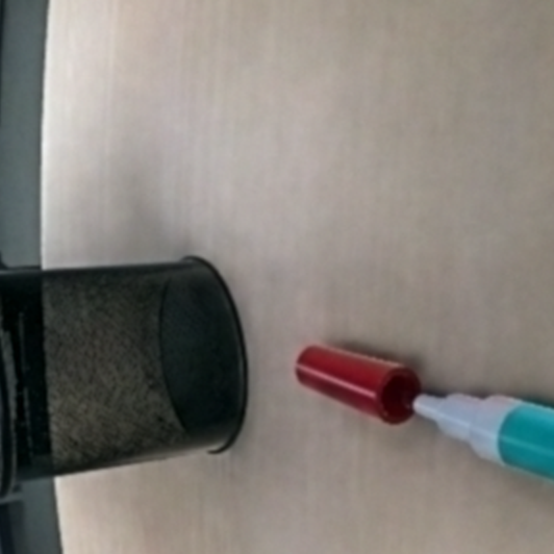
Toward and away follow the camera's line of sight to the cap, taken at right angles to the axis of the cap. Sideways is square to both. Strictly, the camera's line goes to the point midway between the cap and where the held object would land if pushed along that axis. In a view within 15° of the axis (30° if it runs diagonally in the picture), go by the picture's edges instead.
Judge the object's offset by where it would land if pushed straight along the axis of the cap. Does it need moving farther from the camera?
No.
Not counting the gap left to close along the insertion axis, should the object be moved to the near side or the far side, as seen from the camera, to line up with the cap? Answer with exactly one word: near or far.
near
